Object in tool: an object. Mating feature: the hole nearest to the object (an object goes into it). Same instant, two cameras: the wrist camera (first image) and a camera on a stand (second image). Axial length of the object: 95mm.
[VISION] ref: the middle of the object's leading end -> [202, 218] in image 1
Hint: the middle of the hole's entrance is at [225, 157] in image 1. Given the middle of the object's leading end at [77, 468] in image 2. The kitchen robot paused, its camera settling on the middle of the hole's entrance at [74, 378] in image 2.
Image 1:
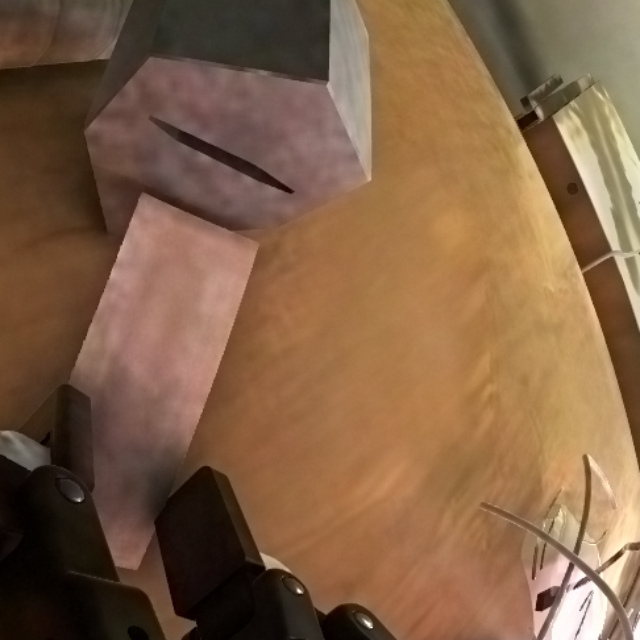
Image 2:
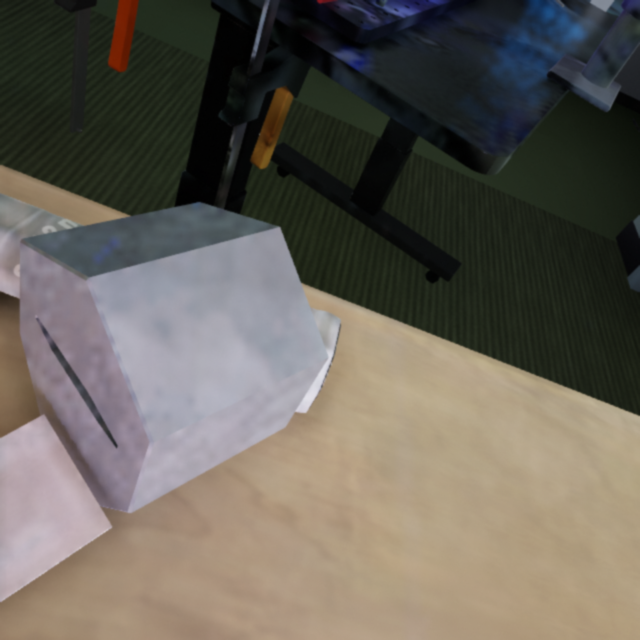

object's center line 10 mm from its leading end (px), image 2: [37, 492]
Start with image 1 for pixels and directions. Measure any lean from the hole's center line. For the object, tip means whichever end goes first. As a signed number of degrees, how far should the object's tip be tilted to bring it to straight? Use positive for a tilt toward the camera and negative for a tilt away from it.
-14°
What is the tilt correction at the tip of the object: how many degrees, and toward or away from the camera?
14° away from the camera
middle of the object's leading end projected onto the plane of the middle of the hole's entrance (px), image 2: [87, 463]
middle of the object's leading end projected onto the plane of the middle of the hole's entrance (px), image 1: [204, 210]
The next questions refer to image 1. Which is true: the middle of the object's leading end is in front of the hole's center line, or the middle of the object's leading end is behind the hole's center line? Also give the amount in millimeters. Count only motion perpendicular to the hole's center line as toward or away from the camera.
26 mm behind
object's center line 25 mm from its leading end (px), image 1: [170, 310]
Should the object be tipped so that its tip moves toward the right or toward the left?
Its tip should move toward the left.
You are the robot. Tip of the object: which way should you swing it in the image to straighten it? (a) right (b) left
b
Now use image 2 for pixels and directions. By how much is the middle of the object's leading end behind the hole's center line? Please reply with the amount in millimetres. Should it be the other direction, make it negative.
17
